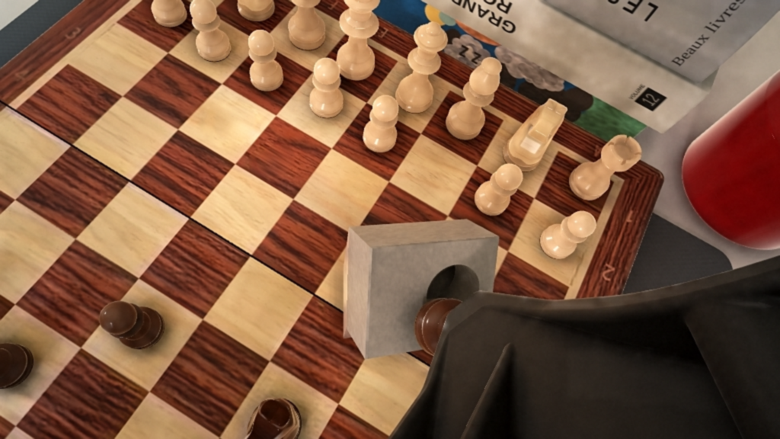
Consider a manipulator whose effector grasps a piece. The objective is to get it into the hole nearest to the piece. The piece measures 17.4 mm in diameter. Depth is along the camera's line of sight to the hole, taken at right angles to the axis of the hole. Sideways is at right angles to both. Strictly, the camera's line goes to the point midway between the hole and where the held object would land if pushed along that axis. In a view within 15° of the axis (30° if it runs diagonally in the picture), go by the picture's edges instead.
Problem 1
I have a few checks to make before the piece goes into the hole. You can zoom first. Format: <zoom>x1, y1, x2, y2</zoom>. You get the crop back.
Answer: <zoom>370, 230, 530, 390</zoom>
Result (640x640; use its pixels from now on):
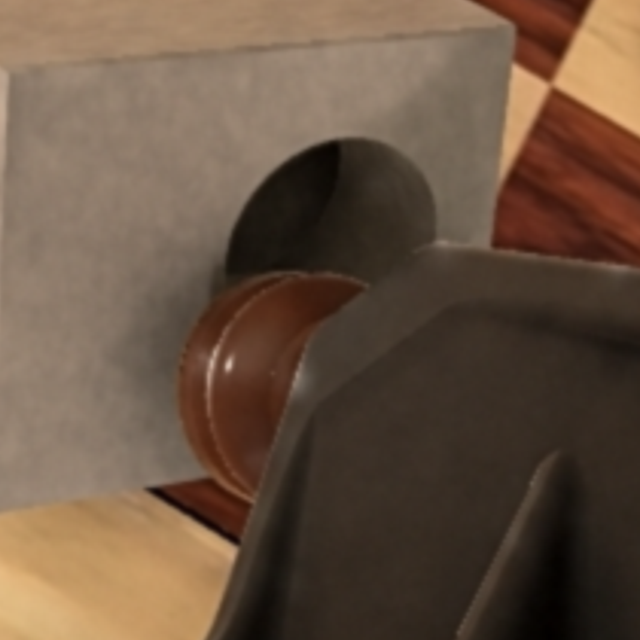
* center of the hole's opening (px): (333, 250)
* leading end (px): (282, 387)
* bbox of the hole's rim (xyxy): [226, 137, 436, 359]
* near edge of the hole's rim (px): (262, 181)
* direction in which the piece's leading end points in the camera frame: [-0.33, 0.12, 0.93]
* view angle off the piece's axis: 26 deg
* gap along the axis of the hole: 6.3 mm
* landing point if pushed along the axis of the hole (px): (244, 349)
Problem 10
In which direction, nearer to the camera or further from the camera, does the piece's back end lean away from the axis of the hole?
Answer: nearer
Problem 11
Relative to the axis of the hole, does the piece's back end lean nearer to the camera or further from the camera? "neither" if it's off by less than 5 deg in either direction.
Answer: nearer
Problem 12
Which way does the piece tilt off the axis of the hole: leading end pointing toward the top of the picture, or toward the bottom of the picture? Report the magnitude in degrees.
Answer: 15 deg down
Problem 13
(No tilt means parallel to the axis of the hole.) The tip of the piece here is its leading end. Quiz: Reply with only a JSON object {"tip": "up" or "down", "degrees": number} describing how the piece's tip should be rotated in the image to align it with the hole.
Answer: {"tip": "up", "degrees": 15}
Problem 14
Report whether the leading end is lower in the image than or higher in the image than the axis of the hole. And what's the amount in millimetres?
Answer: 10.4 mm lower
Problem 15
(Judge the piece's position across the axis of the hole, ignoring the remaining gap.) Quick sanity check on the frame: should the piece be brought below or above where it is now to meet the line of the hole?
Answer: Above
